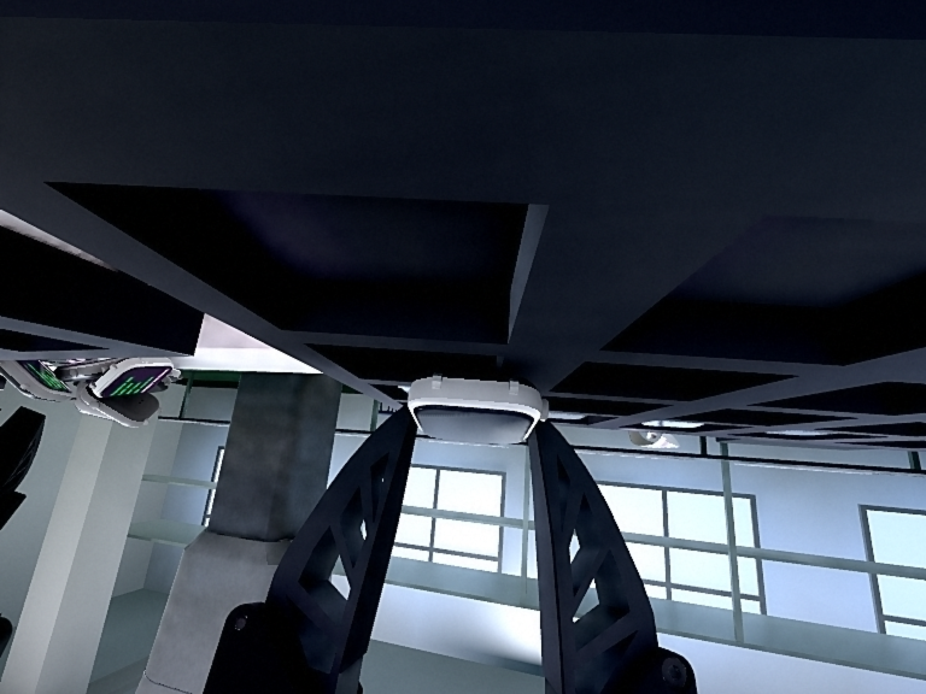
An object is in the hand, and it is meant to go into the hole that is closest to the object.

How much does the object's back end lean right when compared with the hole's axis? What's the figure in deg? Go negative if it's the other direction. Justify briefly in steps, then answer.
Leading end at [475, 391]
10 mm back along its center line: [473, 423]
If it were straight, that would be at [473, 424]
The difference has a component of 0.6 px left
At about 3.26 px/mm, that's 0.6 / 3.26 = 0.2 mm
Its back end leans asin(0.2 / 10) = 1° that way, so its leading end points right
Answer: -1

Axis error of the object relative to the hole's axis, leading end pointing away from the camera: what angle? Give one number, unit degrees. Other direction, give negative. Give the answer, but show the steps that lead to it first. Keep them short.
If it were straight, the object would be seen about 82° from end-on
It's seen about 72° from end-on
Its back end leans 82 - 72 = 10° closer to the camera, so its leading end points farther from the camera
Answer: +10

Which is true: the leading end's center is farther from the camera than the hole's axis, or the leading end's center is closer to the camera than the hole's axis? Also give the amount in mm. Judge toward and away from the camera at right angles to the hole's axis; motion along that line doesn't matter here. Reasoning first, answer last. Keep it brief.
Leading end at [475, 391], hole at [417, 369]
Gap along the axis ≈ 6.1 mm
Pushed straight in, it lands at [476, 372]
Its miss has a component of 2.2 px closer to the camera
Scale that way ≈ 0.58 px/mm
Offset = 2.2 / 0.58 = 3.8 mm
Answer: 3.8 mm closer
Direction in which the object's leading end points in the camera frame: [0.08, -0.91, 0.40]
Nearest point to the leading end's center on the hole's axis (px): [415, 388]
